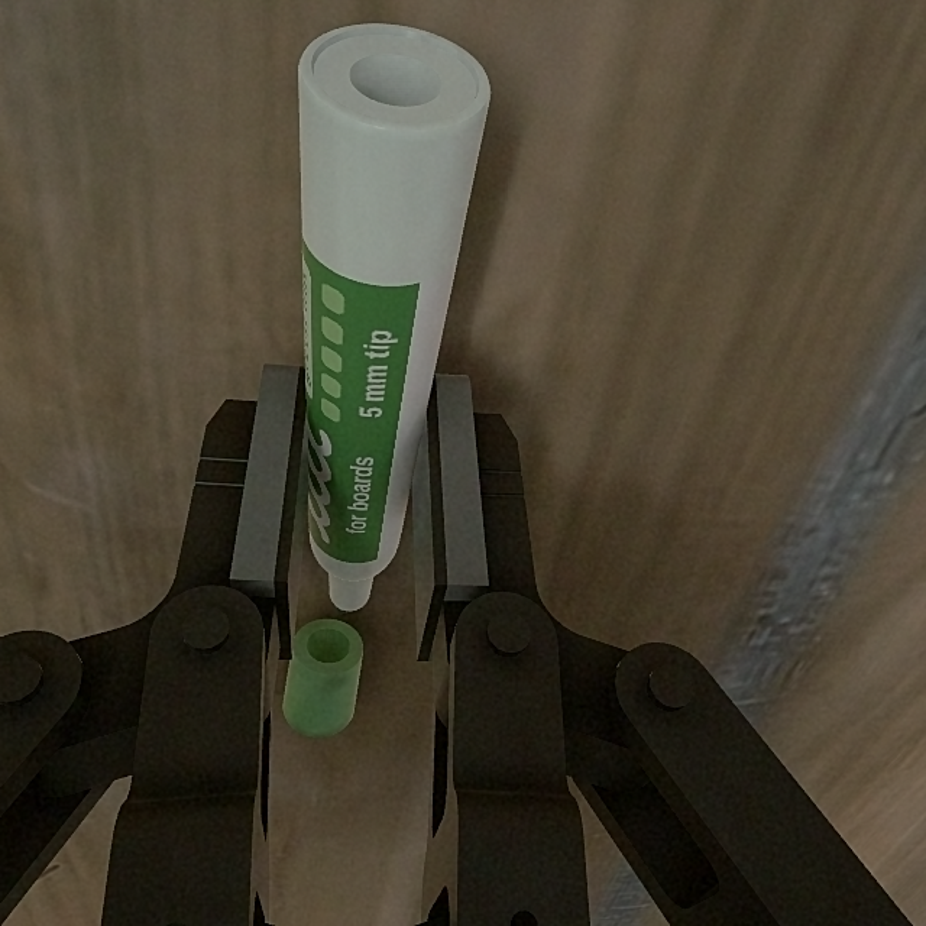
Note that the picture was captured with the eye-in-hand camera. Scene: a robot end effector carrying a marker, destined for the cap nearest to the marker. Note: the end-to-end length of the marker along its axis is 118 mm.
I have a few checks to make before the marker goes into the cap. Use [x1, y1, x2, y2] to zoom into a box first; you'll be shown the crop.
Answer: [130, 490, 440, 800]
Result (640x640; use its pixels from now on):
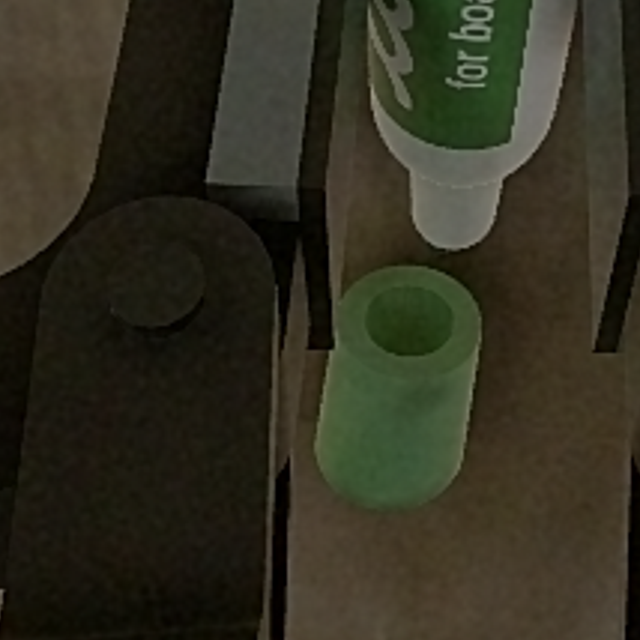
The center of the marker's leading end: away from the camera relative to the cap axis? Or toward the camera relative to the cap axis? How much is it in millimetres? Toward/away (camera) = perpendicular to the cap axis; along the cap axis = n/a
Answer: Toward, 3.2 mm
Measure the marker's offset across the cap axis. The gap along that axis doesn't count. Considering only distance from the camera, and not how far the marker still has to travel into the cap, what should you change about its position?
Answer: Move it farther from the camera
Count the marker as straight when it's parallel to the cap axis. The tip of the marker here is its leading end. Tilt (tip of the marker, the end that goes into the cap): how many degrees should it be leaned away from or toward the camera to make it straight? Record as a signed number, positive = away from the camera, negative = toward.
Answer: -16°
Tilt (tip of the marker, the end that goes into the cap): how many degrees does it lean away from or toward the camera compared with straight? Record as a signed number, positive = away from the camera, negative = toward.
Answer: 16°
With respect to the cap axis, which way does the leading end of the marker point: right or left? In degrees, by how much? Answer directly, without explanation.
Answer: Right, 2 degrees
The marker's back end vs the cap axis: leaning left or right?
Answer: Left
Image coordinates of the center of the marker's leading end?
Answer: (442, 247)
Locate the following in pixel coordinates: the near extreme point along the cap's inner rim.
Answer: (403, 356)
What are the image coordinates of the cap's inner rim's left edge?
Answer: (364, 314)
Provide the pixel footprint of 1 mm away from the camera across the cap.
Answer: 7.4
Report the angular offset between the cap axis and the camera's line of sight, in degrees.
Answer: 39 degrees
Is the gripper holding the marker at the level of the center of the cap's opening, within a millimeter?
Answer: No
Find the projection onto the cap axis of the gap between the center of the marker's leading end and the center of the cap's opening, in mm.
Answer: 16.0 mm
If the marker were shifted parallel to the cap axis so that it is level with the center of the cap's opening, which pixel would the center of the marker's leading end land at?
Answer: (425, 346)
